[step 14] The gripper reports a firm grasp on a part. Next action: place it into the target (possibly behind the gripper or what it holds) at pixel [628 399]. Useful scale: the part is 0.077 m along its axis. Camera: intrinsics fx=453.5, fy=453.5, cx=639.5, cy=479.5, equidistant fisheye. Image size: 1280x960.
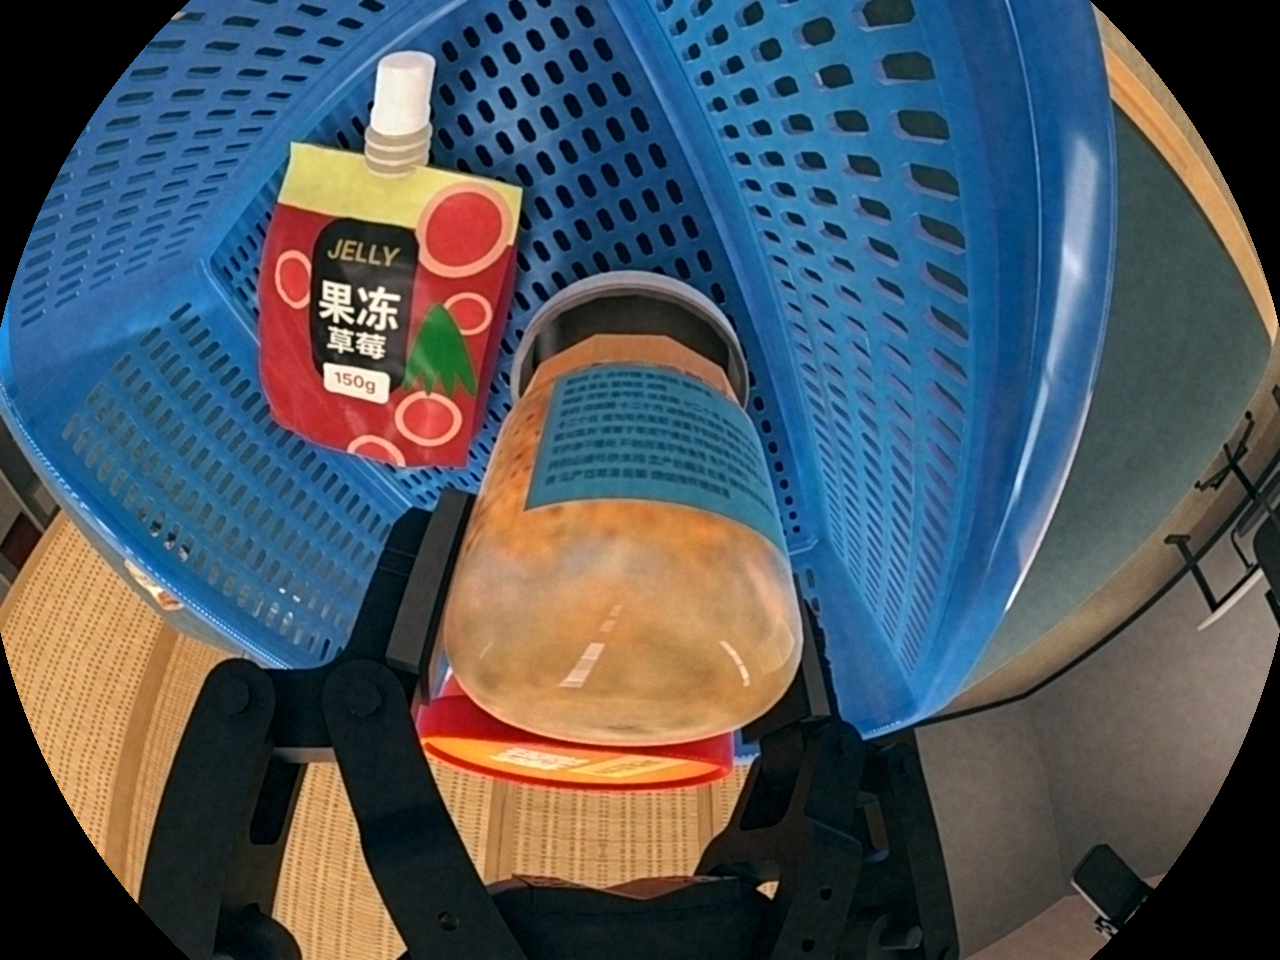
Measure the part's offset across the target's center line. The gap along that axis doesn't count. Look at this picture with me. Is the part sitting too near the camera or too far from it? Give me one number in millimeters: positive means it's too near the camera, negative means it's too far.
-4 mm

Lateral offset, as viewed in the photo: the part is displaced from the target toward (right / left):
Right
